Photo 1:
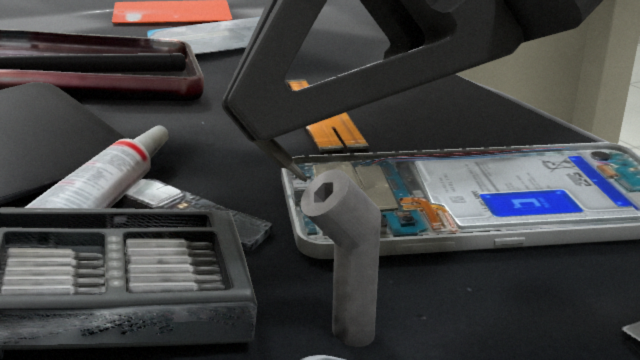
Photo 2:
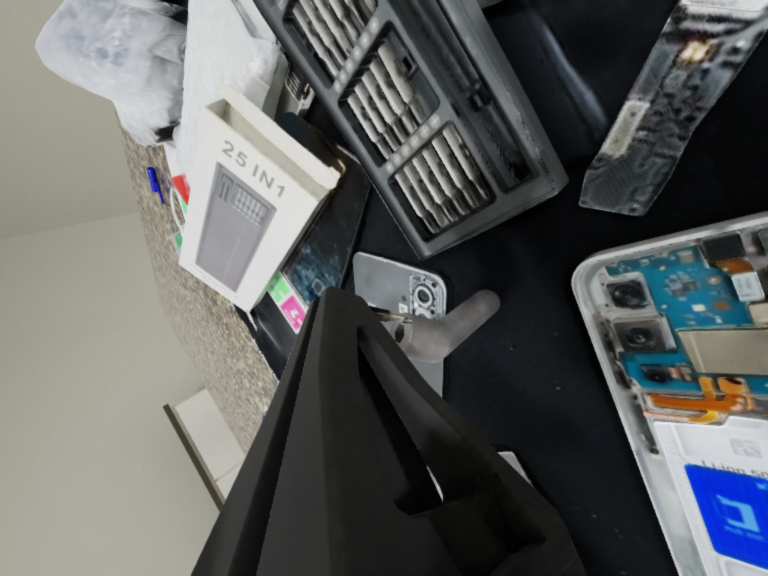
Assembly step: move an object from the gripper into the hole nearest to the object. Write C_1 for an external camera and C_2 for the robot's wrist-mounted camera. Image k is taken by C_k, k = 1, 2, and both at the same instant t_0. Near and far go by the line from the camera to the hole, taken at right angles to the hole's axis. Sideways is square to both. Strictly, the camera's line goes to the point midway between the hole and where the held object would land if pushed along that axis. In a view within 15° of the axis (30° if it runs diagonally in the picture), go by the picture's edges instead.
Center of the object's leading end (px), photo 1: [305, 180]
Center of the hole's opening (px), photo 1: [323, 192]
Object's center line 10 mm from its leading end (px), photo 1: [285, 161]
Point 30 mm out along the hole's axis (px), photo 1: [256, 125]
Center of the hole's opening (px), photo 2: [399, 333]
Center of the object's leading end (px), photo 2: [411, 321]
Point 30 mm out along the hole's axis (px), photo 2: [322, 316]
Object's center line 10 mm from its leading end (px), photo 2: [385, 315]
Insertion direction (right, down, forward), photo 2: [0.88, 0.25, 0.40]
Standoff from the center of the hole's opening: 1 mm
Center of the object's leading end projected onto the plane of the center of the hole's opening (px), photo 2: [413, 321]
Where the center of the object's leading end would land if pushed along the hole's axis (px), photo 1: [307, 181]

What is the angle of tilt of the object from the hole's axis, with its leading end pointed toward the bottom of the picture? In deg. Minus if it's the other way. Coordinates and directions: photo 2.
-1

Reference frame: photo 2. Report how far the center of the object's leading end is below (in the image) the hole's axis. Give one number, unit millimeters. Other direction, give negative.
-5

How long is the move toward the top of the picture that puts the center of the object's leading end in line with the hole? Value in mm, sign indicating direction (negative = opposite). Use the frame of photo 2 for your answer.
-5

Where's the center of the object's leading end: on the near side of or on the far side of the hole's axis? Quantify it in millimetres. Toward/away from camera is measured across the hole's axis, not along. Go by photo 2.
Near side, 8 mm

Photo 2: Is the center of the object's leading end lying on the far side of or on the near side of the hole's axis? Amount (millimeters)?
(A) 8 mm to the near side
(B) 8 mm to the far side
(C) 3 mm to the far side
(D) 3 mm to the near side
A

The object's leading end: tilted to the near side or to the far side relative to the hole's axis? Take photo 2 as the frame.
Near side

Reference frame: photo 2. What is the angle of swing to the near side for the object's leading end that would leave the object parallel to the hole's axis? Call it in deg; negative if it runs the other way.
-4
